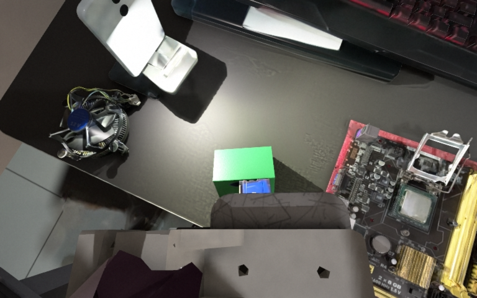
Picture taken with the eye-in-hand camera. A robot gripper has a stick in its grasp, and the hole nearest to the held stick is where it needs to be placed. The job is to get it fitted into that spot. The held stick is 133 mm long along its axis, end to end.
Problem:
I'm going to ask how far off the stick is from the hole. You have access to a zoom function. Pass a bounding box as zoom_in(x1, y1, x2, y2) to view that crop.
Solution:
zoom_in(220, 140, 320, 240)
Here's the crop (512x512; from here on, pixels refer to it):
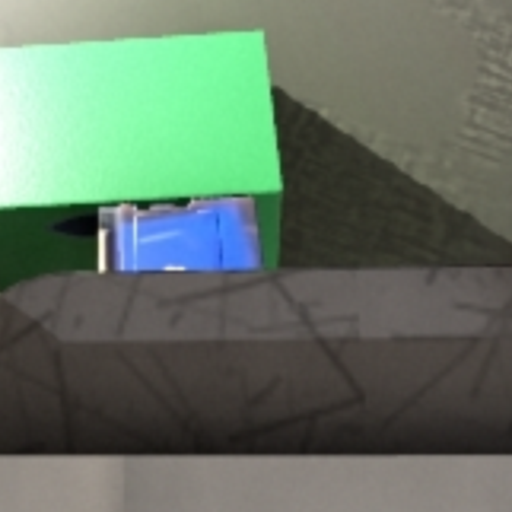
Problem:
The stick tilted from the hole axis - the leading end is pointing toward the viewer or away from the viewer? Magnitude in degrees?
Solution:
away, 14°
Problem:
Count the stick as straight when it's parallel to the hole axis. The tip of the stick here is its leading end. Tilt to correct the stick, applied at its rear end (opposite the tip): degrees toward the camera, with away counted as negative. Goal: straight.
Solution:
-14°
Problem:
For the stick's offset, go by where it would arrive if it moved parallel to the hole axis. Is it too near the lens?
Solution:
Yes
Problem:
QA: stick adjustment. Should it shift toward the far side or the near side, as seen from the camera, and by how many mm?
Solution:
Far side, 13.0 mm
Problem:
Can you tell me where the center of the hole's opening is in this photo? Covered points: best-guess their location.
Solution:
(134, 223)
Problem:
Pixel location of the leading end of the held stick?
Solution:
(176, 206)
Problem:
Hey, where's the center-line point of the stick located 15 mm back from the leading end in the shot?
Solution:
(179, 260)
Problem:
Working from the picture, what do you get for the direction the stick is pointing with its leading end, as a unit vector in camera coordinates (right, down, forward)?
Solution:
[0.01, -0.63, 0.78]
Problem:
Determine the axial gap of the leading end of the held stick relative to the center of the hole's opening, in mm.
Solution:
3.1 mm
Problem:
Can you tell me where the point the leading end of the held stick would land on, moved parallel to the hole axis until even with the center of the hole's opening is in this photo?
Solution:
(175, 193)
